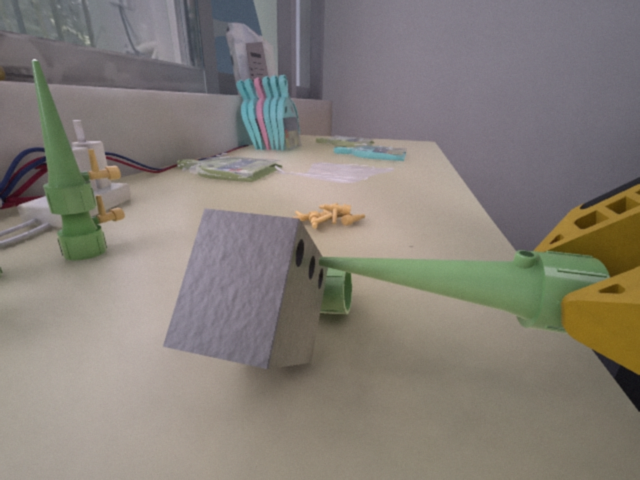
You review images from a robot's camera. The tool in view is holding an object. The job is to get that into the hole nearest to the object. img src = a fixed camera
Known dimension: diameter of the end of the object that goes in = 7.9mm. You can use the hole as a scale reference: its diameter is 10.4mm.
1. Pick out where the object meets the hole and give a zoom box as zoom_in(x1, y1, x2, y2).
zoom_in(280, 200, 390, 310)
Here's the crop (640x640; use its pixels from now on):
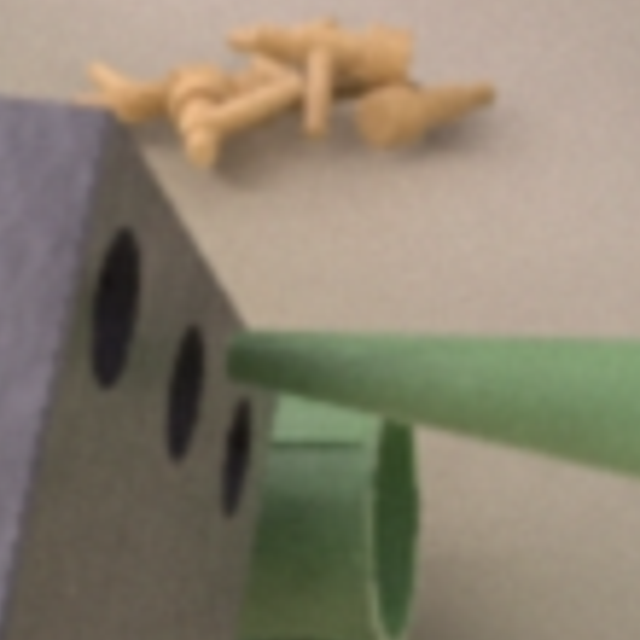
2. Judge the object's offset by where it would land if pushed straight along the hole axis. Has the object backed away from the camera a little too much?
Yes
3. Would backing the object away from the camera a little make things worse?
Yes
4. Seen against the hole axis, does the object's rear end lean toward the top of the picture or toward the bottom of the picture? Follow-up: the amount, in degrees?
0°
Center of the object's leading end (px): (219, 353)
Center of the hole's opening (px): (185, 393)
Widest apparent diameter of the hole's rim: 141 px
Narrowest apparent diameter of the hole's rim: 32 px
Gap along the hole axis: 1.4 mm
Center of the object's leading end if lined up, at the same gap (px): (204, 395)
